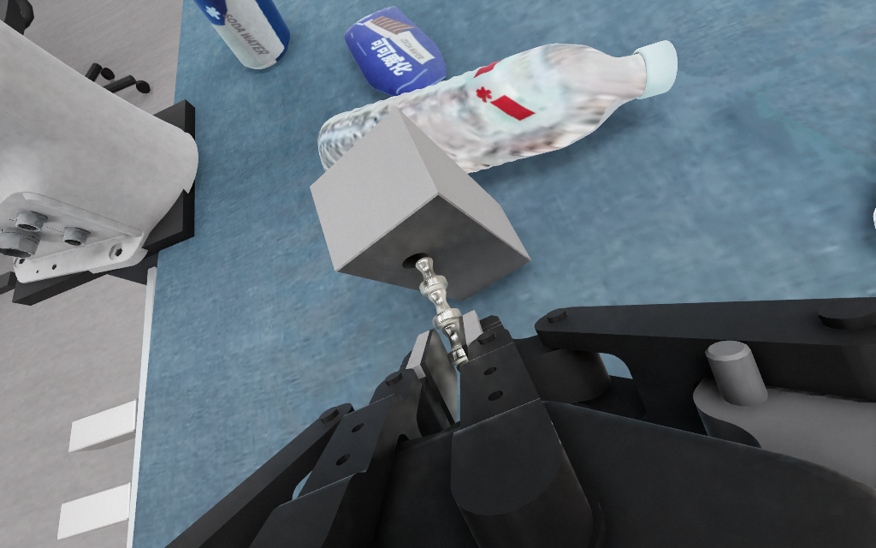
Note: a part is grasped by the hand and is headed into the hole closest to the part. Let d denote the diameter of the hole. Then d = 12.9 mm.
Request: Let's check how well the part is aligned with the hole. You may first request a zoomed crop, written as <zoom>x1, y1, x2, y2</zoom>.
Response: <zoom>370, 200, 510, 340</zoom>
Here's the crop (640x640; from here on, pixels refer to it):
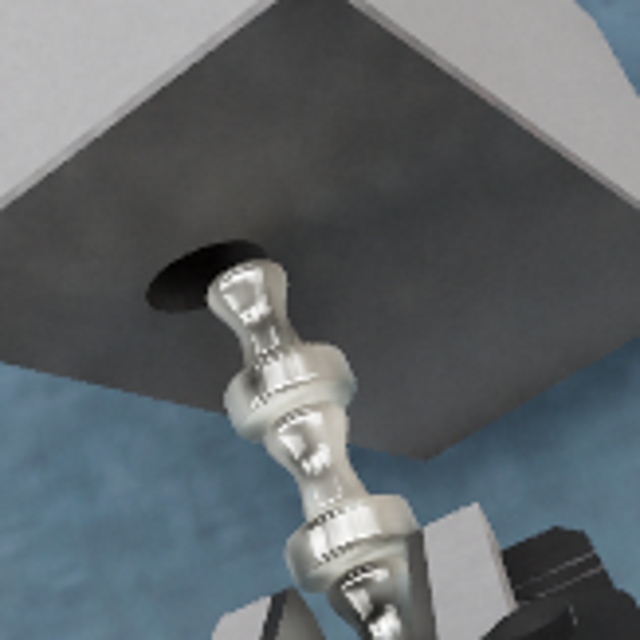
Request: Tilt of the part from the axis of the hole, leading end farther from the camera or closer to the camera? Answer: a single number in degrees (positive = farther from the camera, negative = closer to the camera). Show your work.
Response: Leading end at (240, 274)
30 mm back along its center line: (355, 551)
If it were straight, that would be at (357, 550)
The difference has a component of 0.6 px closer to the camera
At about 2.96 px/mm, that's 0.6 / 2.96 = 0.2 mm
Its rear end leans asin(0.2 / 30) = 0° that way
So: 0
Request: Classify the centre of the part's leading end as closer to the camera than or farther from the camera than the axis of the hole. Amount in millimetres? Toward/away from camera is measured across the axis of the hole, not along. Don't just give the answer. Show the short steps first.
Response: Leading end at (240, 274), hole at (206, 277)
Gap along the axis ≈ 3.0 mm
Pushed straight in, it lands at (229, 248)
Its miss has a component of 18.2 px closer to the camera
Scale that way ≈ 4.54 px/mm
Offset = 18.2 / 4.54 = 4.0 mm
So: closer, 4.0 mm
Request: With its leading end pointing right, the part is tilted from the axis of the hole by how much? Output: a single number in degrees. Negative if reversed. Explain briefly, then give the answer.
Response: Leading end at (240, 274)
30 mm back along its center line: (355, 551)
If it were straight, that would be at (357, 550)
The difference has a component of 2.1 px left
At about 11.14 px/mm, that's 2.1 / 11.14 = 0.2 mm
Its rear end leans asin(0.2 / 30) = 0° that way
So: 0
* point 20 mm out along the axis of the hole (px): (278, 451)
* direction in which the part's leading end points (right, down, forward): [-0.36, -0.84, 0.40]
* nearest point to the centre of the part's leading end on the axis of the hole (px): (217, 302)
